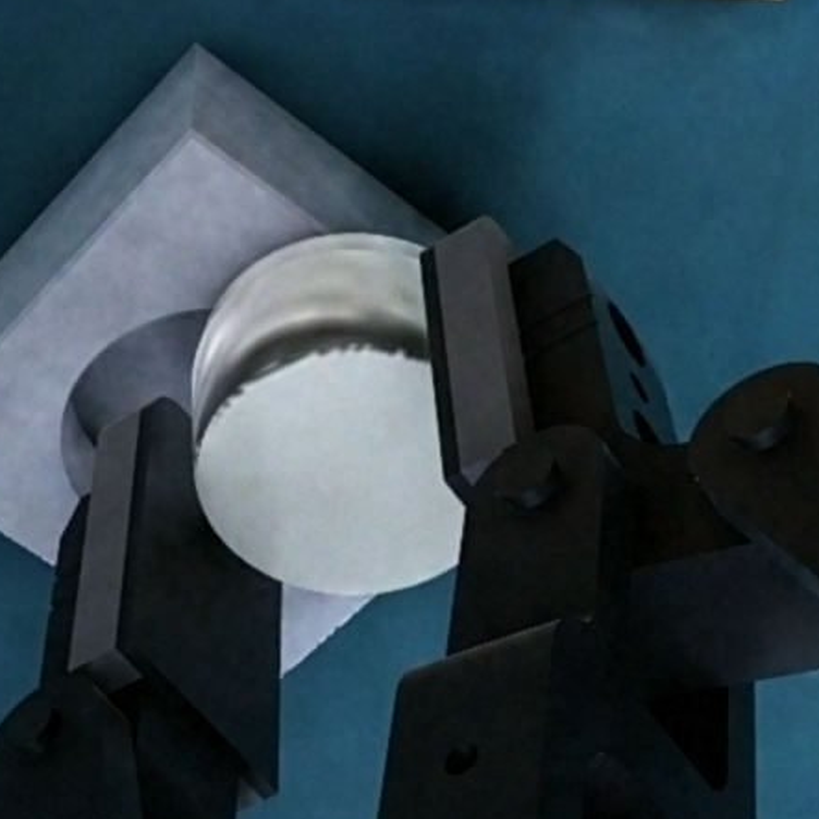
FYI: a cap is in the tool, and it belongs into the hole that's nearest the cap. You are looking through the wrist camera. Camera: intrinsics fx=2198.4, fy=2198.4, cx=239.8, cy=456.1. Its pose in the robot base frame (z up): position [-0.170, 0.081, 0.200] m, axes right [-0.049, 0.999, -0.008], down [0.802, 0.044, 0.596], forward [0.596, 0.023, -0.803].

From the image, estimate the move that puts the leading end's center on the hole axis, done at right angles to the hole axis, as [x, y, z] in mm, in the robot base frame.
[11.8, -12.2, 0.0]
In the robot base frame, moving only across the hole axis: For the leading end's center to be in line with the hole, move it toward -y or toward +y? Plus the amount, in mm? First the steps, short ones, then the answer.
Move to the right ≈ -13.1 mm, along [-0.07, 1.00, 0.00]
Move away from the viewer ≈ 10.9 mm, along [1.00, 0.07, 0.00]
y: -13.1 × 1.0 + 10.9 × 0.07 = -12.3 mm
Answer: 12.3 mm -y
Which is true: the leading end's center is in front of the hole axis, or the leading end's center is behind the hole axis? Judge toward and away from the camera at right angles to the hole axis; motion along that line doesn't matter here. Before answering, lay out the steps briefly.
Leading end at x=350, y=361, hole at x=222, y=444
Gap along the axis ≈ 1.2 mm
Pushed straight in, it lands at x=350, y=354
Its miss has a component of 88.3 px toward the viewer
Scale that way ≈ 8.09 px/mm
Offset = 88.3 / 8.09 = 10.9 mm
Answer: In front
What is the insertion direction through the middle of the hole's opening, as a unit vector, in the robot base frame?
[0.00, 0.00, -1.00]
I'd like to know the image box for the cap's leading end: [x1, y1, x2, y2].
[200, 231, 502, 480]
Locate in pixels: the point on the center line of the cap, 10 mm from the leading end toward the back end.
x=353, y=420
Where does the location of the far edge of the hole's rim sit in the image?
x=227, y=570
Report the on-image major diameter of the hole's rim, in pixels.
324
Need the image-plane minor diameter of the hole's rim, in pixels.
261
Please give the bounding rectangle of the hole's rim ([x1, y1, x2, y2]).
[60, 308, 384, 569]
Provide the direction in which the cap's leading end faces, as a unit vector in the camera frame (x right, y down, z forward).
[0.02, -0.60, 0.80]
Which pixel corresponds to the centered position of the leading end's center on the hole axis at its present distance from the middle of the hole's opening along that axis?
x=222, y=451
